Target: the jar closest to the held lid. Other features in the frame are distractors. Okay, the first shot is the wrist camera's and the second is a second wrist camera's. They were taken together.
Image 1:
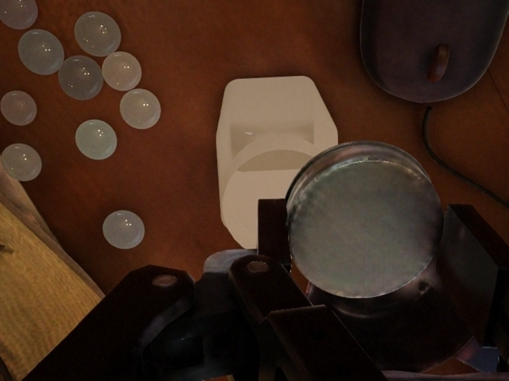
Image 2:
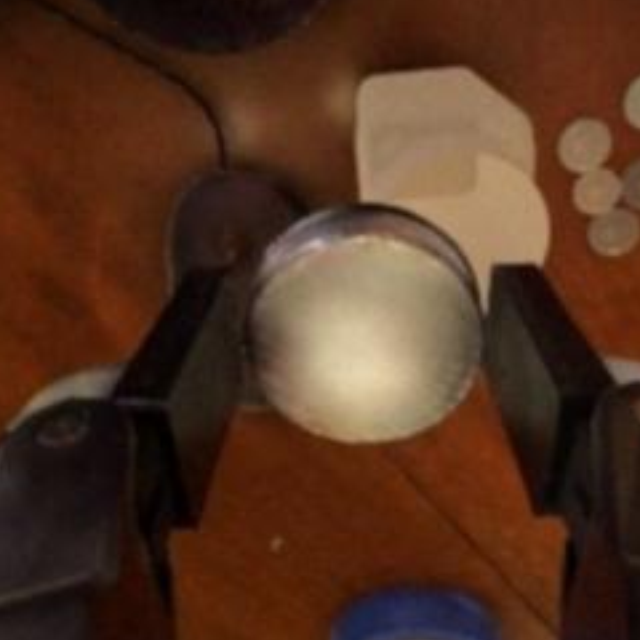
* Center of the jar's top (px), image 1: (281, 206)
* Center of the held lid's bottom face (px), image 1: (358, 213)
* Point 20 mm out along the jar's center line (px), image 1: (285, 235)
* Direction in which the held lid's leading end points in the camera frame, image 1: [-0.02, -0.40, 0.92]
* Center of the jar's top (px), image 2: (460, 244)
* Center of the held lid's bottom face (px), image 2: (364, 315)
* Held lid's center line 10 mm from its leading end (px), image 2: (364, 342)
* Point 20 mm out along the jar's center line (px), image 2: (476, 285)
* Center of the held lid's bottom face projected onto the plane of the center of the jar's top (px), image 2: (365, 274)
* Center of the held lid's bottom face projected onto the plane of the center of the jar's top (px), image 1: (347, 188)

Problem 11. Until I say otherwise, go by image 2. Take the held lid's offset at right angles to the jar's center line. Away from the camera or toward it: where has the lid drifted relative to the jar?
Away from it

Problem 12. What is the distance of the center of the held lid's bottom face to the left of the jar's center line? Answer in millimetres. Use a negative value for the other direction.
21.2

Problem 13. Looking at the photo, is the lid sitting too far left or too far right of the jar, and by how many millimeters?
Too far left, 21.2 mm
